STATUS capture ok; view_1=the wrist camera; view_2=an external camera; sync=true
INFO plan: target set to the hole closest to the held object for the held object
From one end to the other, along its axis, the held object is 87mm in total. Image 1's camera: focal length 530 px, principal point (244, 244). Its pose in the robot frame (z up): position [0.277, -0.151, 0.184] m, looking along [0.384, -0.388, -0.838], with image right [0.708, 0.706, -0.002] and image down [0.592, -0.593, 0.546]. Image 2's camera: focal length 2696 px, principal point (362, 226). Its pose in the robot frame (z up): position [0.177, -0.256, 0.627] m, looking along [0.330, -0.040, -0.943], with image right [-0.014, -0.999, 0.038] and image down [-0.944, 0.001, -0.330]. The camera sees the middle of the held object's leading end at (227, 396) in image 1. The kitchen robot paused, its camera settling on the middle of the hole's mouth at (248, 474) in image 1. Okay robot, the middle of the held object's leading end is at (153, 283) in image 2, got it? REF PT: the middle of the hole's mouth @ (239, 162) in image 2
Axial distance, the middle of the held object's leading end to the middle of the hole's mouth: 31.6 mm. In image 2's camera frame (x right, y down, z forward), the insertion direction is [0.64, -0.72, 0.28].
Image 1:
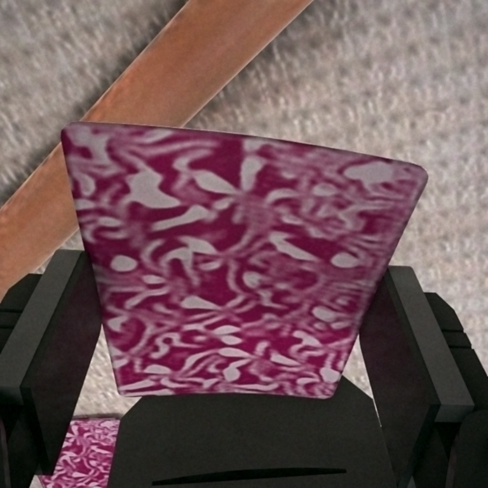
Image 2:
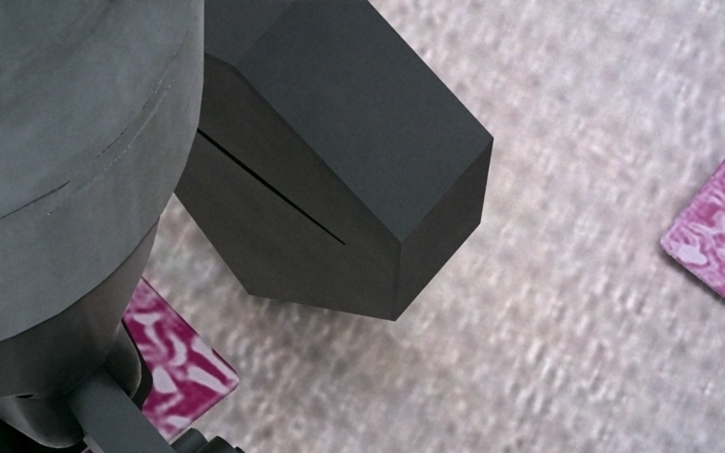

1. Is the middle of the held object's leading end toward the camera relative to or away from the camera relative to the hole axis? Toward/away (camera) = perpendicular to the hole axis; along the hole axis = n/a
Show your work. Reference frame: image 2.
Image 2: leading end at (153, 283), hole at (239, 162)
Image 1: leading end at (227, 396), hole at (248, 474)
Let g be the gap along the axis, d the offset away from image 2's camera, and s the offset to the right in image 2
s ≈ 3.9 mm
In image 2 it looks 31.0 mm out along the axis: 0.96 g + 0.26 d = 31.0
In image 1 it looks 20.4 mm out along the axis: 0.55 g + 0.78 d + 0.29 s = 20.4
Solving: g = 31.6 mm, d = 2.4 mm
=> away
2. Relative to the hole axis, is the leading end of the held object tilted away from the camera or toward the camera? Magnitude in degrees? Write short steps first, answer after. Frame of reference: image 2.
If it were straight, the held object would be seen about 78° from end-on
It's seen about 66° from end-on
Its back end leans 78 - 66 = 12° toward the camera, so its leading end points away from the camera
=> away, 12°
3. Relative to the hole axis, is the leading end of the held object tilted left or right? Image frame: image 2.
right
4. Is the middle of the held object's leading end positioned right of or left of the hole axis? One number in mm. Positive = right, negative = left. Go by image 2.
3.9
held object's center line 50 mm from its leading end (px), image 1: (233, 282)
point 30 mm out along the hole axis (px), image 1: (239, 408)
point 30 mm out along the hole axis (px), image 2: (146, 264)
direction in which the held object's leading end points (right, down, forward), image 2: [0.70, -0.53, 0.48]
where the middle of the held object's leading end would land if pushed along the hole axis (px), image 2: (250, 177)
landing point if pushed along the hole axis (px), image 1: (238, 465)
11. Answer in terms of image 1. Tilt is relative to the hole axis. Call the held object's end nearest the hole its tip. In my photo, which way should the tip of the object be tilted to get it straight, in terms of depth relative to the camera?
Toward the camera
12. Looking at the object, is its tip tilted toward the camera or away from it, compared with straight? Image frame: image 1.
away
